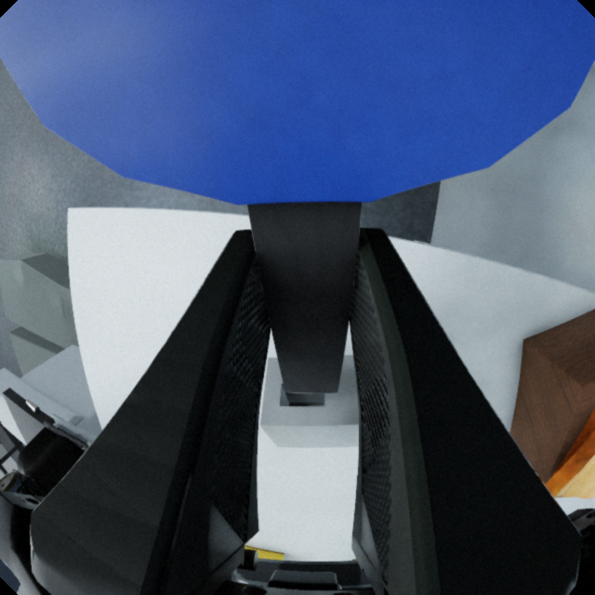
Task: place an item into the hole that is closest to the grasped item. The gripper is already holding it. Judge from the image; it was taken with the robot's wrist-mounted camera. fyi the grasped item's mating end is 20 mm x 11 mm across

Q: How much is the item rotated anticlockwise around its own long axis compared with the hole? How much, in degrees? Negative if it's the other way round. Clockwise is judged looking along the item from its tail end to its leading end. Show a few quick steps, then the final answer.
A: Across its leading end, its midline runs from (293, 387) to (330, 388)
Matched to the hole, that would run from (293, 387) to (330, 388)
So it's rolled about 0°
Final answer: 0
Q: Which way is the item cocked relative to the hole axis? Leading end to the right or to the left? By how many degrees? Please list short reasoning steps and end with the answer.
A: Leading end at (312, 388)
50 mm back along its center line: (309, 307)
If it were straight, that would be at (295, 306)
The difference has a component of 13.3 px to the right
At about 3.78 px/mm, that's 13.3 / 3.78 = 3.5 mm
Its tail end leans asin(3.5 / 50) = 4° that way, so its leading end points to the left
Final answer: Left, 4°
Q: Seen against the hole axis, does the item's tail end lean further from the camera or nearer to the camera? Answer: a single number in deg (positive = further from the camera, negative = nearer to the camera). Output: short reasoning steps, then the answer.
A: Leading end at (312, 388)
50 mm back along its center line: (309, 307)
If it were straight, that would be at (295, 306)
The difference has a component of 3.3 px nearer to the camera
At about 2.81 px/mm, that's 3.3 / 2.81 = 1.2 mm
Its tail end leans asin(1.2 / 50) = 1° that way, so its leading end points further from the camera
Final answer: -1
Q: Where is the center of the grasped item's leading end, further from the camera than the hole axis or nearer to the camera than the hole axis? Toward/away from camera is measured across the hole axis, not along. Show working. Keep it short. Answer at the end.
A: Leading end at (312, 388), hole at (302, 394)
Gap along the axis ≈ 17.8 mm
Pushed straight in, it lands at (315, 404)
Its miss has a component of 12.6 px nearer to the camera
Scale that way ≈ 1.93 px/mm
Offset = 12.6 / 1.93 = 6.5 mm
Final answer: Nearer
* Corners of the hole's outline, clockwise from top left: (281, 383), (324, 382), (324, 405), (279, 406)
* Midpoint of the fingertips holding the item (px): (308, 262)
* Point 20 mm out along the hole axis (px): (296, 375)
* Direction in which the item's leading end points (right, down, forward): [0.06, 0.68, 0.73]
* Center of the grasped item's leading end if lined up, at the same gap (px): (297, 377)
